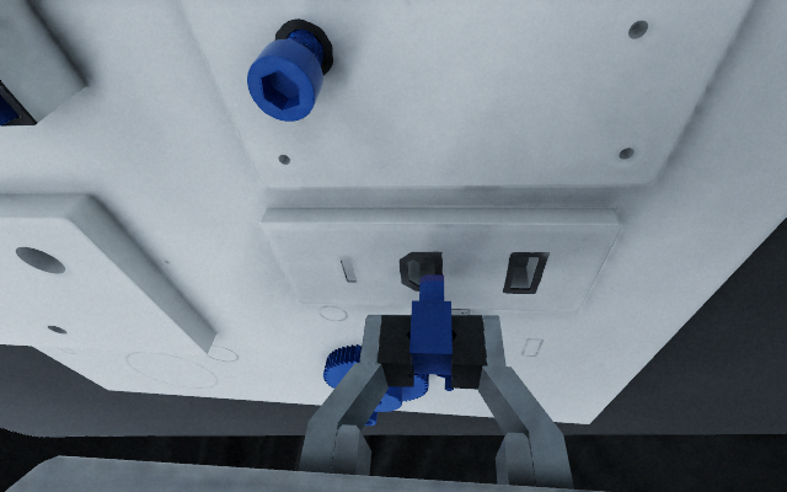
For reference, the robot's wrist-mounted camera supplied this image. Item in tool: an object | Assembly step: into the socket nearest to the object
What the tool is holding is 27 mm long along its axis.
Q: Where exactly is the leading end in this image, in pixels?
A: (432, 286)
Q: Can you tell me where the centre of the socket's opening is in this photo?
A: (421, 272)
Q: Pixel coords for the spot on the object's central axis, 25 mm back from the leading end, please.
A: (431, 359)
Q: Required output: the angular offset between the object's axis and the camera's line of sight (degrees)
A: 62 deg
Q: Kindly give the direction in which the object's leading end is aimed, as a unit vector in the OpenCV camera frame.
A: [0.07, -0.83, 0.56]
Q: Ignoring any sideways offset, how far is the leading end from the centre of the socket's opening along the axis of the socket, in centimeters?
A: 0.94 cm
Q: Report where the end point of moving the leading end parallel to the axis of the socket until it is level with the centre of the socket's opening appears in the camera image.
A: (433, 265)
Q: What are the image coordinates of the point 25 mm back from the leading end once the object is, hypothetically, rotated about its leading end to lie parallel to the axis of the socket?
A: (430, 355)
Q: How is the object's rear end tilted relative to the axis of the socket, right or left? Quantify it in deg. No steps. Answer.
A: right, 1 deg
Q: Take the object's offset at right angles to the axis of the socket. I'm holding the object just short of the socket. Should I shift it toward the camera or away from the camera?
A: I should shift it away from the camera.
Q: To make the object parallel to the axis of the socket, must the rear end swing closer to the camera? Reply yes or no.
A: yes
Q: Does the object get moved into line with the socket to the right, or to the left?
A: left
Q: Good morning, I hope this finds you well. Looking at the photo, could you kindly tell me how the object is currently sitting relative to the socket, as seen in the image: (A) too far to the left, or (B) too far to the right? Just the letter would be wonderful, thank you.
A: B
